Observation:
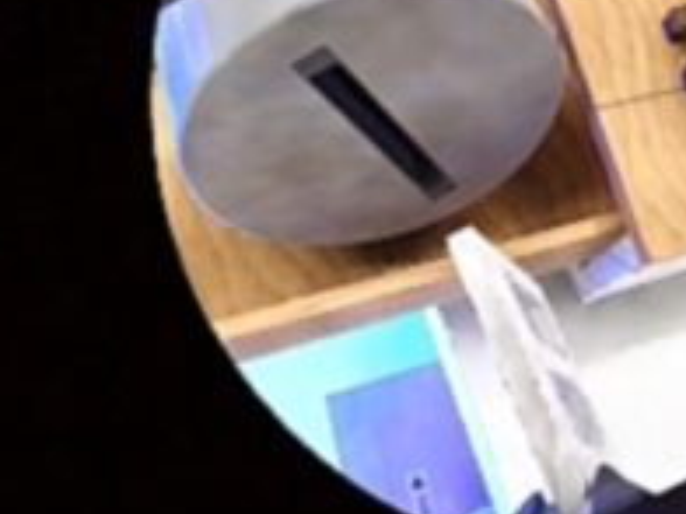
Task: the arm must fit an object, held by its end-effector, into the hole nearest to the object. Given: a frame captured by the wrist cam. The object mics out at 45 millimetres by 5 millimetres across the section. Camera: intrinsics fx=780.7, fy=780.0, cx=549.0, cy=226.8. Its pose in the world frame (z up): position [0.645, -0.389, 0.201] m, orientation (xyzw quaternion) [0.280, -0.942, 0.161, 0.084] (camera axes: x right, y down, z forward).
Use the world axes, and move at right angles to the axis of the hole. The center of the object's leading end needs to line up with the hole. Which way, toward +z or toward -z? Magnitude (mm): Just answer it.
13.8 mm +z
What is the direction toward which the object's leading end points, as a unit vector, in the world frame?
[0.77, -0.59, -0.24]
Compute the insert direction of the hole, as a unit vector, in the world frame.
[0.73, -0.61, -0.31]
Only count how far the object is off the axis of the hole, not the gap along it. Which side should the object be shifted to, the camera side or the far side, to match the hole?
The camera side, 17.5 mm.
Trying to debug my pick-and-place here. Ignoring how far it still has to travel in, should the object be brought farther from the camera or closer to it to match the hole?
Closer
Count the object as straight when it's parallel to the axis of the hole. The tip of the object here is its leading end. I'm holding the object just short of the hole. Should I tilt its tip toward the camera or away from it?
Away from the camera.
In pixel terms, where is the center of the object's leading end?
[498, 265]
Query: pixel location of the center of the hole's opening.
[387, 136]
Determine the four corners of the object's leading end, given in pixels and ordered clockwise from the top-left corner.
[444, 238], [469, 224], [539, 285], [520, 295]
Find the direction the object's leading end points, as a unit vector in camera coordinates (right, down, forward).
[-0.40, -0.83, 0.38]
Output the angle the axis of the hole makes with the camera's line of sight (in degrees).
52.2
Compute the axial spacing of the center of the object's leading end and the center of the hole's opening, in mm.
25.5
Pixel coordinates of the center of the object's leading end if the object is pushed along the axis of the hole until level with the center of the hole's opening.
[456, 165]
